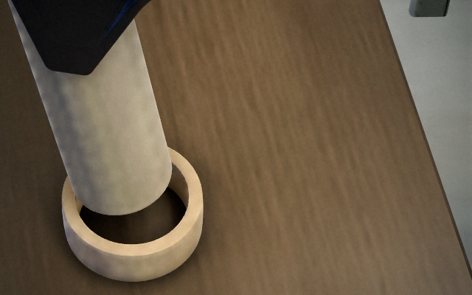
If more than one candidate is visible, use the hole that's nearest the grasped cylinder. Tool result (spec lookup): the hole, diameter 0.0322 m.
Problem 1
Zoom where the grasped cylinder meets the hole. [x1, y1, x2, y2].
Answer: [0, 5, 290, 295]
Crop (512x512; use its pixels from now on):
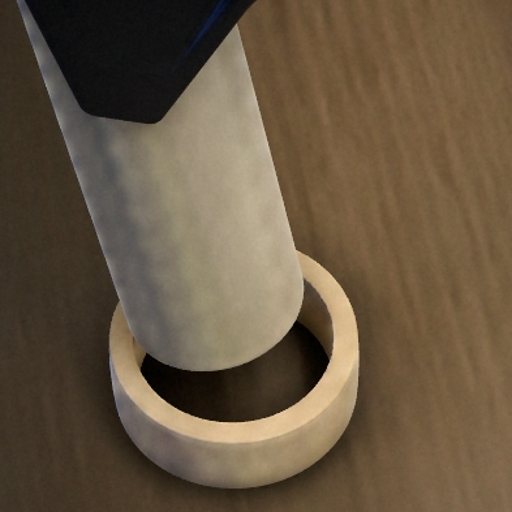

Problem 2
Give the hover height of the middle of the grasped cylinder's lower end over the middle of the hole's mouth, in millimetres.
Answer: 5.2 mm

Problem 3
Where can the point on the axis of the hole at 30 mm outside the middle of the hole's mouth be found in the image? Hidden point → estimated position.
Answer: (228, 229)

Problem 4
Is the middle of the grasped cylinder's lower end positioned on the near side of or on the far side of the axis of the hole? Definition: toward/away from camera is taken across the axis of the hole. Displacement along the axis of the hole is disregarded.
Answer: Far side

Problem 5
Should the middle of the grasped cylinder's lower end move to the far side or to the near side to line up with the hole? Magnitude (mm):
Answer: Near side, 3.8 mm

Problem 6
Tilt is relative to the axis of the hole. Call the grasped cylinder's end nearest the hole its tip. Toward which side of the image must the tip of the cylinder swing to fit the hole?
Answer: Left

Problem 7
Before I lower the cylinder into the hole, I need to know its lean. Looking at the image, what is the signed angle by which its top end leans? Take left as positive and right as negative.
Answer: 8°

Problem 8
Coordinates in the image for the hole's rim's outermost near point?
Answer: (238, 422)

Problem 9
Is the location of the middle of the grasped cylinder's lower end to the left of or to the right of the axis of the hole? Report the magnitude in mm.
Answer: Left, 2.6 mm

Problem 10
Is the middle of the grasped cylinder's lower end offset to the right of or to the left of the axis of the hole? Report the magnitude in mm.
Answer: Left, 2.6 mm

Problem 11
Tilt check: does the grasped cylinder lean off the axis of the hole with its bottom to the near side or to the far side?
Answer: Near side

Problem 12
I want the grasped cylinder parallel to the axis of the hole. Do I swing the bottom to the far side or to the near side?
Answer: Far side

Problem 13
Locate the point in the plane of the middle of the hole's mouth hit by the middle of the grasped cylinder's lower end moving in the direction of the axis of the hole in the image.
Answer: (216, 318)

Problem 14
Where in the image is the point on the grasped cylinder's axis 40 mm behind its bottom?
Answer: (169, 141)

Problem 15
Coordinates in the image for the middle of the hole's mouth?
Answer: (233, 336)
